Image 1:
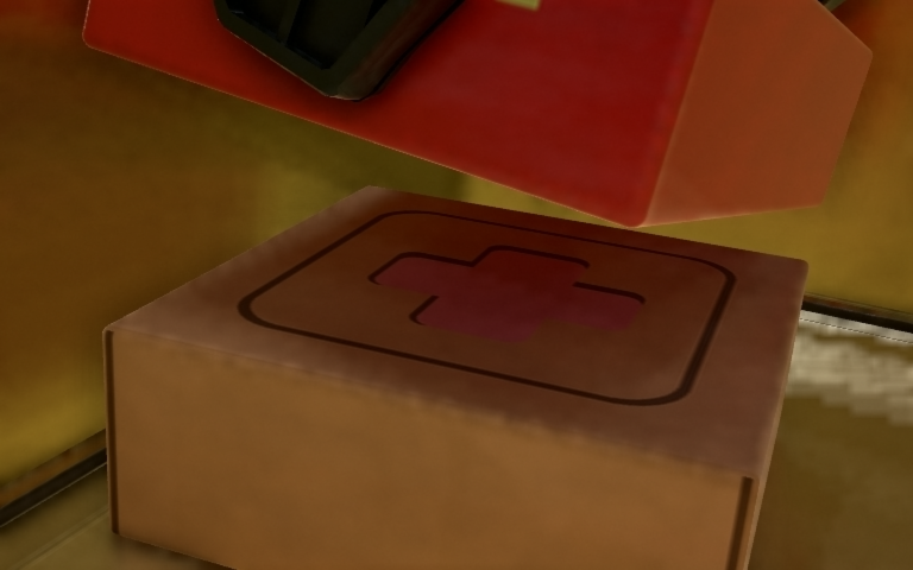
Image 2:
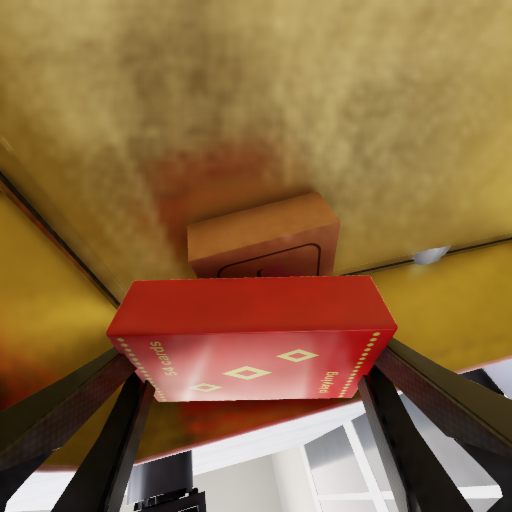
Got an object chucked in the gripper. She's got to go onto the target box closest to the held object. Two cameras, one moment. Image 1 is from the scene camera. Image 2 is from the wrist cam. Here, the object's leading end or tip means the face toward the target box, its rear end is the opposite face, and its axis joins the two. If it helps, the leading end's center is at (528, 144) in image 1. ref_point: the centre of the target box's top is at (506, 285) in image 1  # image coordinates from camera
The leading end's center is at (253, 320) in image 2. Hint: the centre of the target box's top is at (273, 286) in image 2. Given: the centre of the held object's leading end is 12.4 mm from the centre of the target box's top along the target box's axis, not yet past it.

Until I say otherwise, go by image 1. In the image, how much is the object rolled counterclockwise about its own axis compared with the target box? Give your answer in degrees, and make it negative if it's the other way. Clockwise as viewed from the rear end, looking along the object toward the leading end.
-8
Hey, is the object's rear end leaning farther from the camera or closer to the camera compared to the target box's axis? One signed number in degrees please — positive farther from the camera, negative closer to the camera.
8
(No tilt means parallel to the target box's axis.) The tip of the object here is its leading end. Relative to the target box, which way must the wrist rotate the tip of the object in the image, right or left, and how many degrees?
Right, 10 degrees
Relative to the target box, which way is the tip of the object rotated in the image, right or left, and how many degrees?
Left, 10 degrees
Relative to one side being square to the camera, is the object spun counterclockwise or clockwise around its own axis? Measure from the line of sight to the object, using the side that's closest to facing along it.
clockwise
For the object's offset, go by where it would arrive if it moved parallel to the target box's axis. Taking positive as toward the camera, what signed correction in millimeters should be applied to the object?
+12.9 mm
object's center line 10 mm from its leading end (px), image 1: (552, 56)
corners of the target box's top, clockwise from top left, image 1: (93, 323), (365, 178), (813, 257), (765, 482)
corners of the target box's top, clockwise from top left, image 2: (186, 261), (342, 219), (329, 302), (226, 331)
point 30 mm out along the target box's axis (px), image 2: (294, 349)
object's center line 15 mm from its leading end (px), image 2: (253, 354)
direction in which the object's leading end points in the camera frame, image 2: [-0.01, -0.64, 0.76]
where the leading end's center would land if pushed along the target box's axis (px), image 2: (247, 297)
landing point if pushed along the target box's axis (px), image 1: (517, 248)
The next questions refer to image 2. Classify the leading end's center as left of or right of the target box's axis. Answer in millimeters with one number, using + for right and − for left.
-12.7
